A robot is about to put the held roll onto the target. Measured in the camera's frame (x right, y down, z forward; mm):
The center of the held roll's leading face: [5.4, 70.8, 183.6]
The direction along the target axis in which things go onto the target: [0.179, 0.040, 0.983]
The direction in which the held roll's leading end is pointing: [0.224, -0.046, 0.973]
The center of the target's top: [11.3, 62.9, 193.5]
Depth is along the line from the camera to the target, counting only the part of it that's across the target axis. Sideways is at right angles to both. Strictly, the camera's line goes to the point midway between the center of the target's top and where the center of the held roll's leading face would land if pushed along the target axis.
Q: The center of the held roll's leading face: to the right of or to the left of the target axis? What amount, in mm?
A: 0.4 mm left
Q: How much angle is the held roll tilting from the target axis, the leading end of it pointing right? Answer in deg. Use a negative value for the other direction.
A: 0
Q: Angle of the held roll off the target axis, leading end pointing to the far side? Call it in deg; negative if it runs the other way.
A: -6
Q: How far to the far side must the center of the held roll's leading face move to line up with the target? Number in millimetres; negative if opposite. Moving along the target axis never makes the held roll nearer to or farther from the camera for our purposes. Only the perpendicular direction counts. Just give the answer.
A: -9.2
